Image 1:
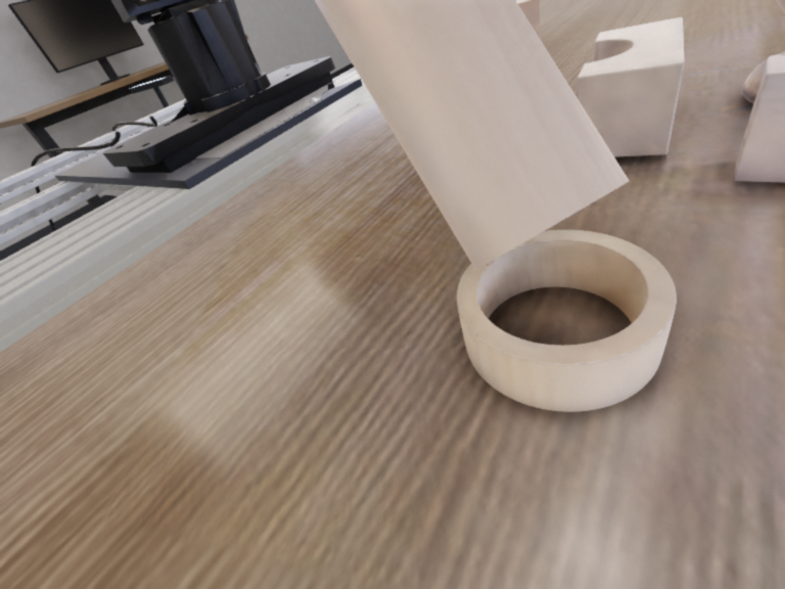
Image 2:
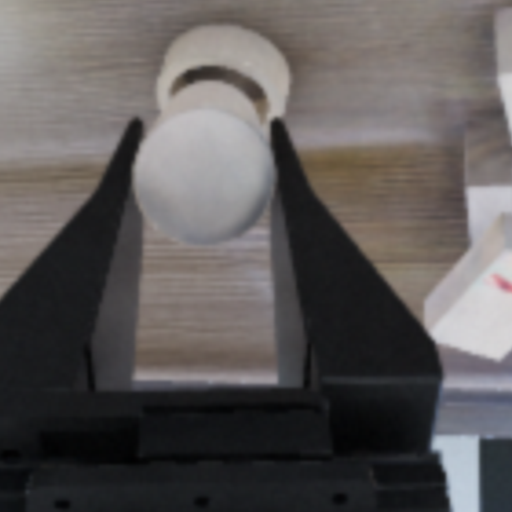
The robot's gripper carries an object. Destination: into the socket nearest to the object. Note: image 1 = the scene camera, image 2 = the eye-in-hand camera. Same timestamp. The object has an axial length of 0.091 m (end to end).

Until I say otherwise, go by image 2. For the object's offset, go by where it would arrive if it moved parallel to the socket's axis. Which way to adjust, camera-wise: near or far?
Far.
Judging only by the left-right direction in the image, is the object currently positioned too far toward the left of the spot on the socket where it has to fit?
Yes
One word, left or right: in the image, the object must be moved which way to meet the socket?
right
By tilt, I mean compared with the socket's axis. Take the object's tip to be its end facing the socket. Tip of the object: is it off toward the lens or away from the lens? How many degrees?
Away from the lens, 43°
